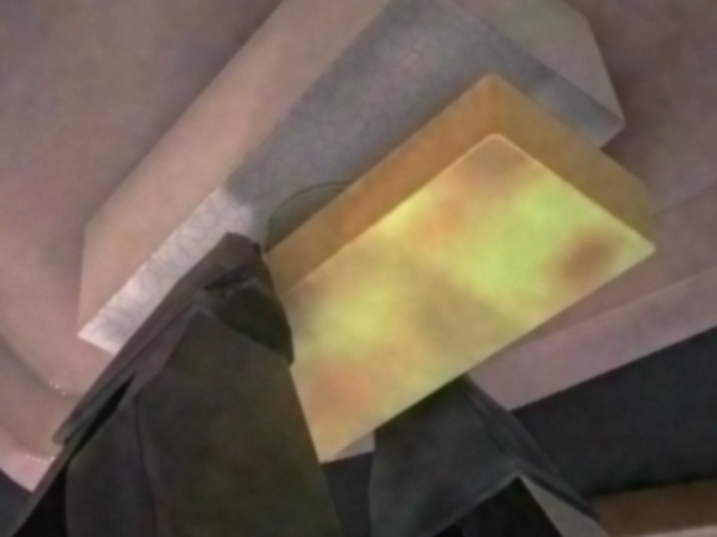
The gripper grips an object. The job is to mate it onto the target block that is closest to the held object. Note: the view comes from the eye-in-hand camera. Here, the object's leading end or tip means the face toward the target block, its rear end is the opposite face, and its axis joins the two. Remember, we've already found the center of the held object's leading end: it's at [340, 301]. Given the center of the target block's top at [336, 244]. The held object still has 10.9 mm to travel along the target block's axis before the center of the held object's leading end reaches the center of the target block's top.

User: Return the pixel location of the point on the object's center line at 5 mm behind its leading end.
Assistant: [339, 332]

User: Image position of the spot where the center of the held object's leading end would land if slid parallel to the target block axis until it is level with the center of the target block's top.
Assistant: [334, 243]

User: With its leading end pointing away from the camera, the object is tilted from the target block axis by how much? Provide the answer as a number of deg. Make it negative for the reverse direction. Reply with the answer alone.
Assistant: -3.8

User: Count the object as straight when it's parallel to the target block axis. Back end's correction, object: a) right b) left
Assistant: a

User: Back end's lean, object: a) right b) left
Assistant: b
